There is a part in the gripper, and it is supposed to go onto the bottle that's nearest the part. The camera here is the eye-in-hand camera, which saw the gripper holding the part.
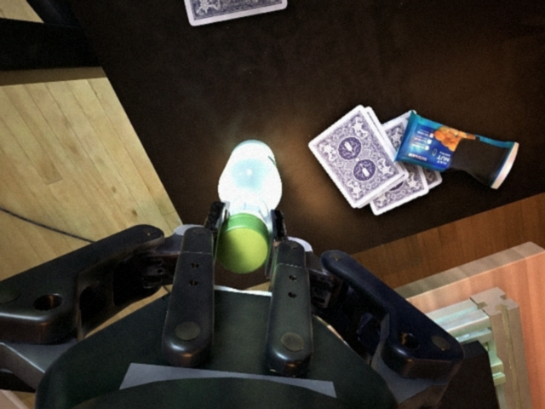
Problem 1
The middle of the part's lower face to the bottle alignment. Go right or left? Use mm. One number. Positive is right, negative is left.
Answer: 2
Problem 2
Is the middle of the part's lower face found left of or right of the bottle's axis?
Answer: left
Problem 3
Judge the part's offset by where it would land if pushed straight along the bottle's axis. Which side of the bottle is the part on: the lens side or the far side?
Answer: the far side
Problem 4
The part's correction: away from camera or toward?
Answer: Toward the camera.
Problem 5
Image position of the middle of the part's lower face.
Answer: [243, 236]
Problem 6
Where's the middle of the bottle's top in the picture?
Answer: [247, 227]
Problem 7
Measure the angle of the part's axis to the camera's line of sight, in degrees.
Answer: 27°
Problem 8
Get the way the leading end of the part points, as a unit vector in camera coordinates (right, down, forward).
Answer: [-0.05, -0.35, 0.93]
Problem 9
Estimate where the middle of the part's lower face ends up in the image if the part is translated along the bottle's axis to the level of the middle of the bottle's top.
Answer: [244, 230]
